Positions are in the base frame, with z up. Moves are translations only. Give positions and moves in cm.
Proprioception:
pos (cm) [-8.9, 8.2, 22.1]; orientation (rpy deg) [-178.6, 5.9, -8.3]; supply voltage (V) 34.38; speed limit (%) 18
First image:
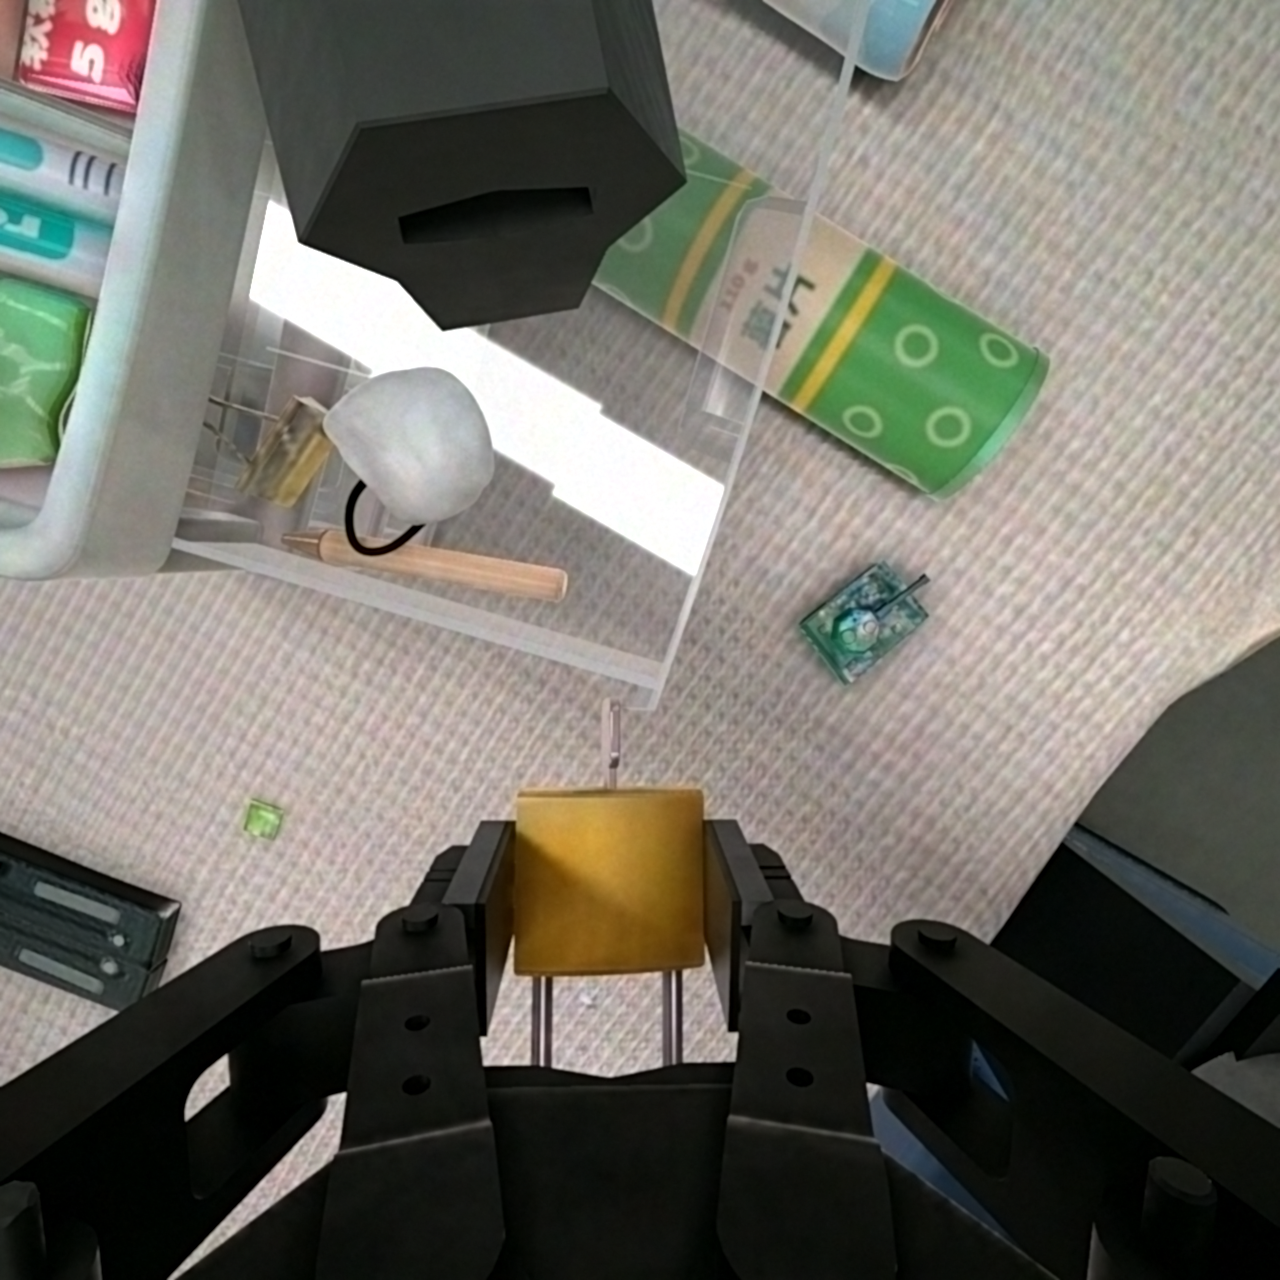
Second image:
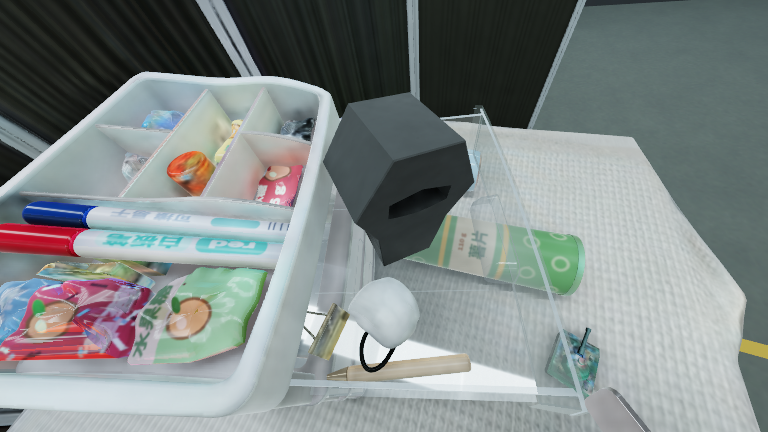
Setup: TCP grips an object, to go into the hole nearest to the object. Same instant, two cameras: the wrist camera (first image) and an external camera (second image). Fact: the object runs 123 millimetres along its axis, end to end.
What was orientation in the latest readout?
[-178.6, 5.9, -8.3]
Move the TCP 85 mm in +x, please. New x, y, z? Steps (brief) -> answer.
Now at [-8.9, 8.2, 22.1]
Move by [8.5, 0.0, 0.0]
x: -8.9 + 8.5 = -0.4
y: 8.2 + 0.0 = 8.2
z: 22.1 + 0.0 = 22.1
So: [-0.4, 8.2, 22.1]
